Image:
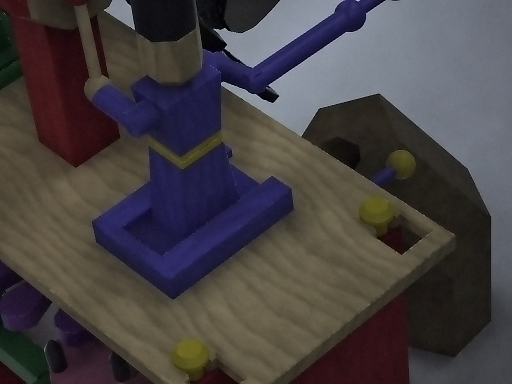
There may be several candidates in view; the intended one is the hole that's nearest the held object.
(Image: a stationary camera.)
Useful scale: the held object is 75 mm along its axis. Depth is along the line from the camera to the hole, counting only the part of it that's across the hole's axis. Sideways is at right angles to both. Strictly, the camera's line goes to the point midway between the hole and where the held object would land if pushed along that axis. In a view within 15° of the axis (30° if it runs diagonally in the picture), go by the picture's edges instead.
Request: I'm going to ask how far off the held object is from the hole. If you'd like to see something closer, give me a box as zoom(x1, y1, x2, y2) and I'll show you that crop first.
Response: zoom(190, 10, 460, 280)
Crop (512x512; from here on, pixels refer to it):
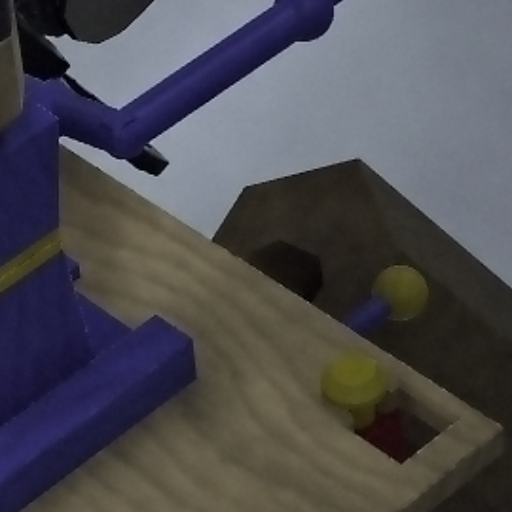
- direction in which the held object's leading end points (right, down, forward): [0.69, 0.51, 0.51]

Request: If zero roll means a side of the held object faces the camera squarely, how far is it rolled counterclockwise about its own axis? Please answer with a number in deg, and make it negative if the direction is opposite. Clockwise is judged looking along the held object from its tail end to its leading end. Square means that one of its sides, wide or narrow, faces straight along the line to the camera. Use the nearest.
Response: -7

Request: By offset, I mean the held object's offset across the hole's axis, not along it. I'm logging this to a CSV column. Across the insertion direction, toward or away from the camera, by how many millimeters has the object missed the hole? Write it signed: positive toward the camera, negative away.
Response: -6

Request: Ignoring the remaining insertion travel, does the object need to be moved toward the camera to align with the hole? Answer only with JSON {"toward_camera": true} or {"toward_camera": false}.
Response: {"toward_camera": true}

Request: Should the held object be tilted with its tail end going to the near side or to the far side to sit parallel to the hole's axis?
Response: near side

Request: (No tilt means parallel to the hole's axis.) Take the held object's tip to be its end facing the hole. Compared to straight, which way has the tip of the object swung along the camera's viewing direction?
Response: Toward the camera

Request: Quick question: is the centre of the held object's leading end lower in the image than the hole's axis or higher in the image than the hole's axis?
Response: higher

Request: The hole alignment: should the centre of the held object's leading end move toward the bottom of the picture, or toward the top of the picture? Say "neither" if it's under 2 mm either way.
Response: neither
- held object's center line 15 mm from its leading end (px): (93, 114)
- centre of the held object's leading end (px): (163, 169)
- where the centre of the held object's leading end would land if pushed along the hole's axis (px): (267, 252)
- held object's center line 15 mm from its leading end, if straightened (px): (100, 119)
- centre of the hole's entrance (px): (281, 276)
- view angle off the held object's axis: 60°
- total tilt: 9°
